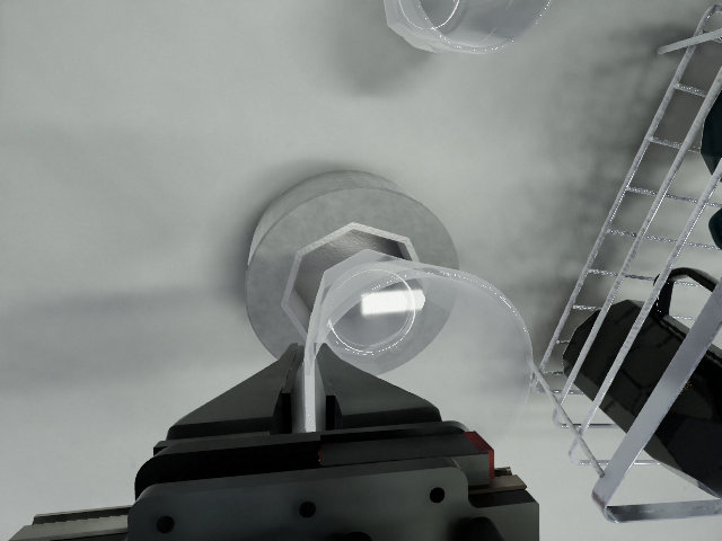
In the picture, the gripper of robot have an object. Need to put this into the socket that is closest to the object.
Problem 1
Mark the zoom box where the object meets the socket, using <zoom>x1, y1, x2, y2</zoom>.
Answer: <zoom>170, 100, 570, 500</zoom>
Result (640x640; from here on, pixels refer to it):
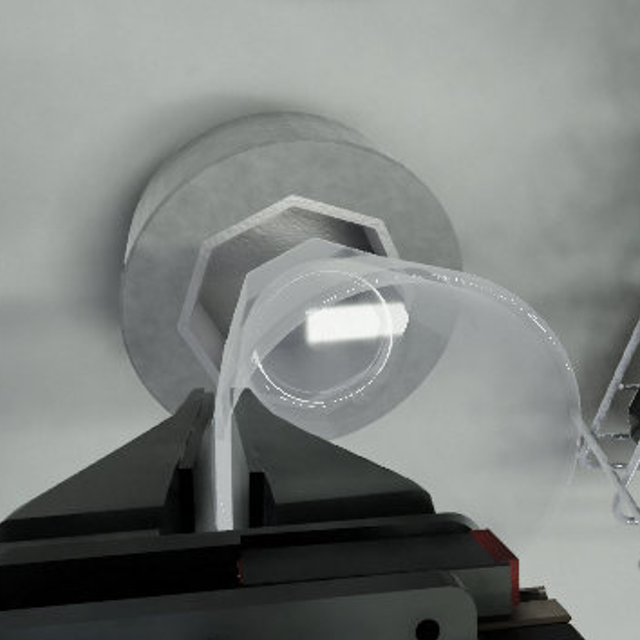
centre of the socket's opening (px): (299, 310)
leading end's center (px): (320, 329)
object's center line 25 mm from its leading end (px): (336, 355)
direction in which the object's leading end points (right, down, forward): [-0.18, -0.23, 0.96]
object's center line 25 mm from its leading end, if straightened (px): (337, 368)
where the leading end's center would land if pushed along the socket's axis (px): (316, 321)
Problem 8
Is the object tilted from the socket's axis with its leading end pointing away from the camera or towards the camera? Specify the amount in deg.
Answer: 10.4° away
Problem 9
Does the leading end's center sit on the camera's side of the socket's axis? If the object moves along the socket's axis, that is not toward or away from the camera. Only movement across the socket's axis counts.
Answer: no
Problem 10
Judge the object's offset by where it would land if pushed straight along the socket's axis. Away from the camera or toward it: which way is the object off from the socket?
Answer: away
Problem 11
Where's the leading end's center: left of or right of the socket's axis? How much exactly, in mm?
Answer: 4 mm right
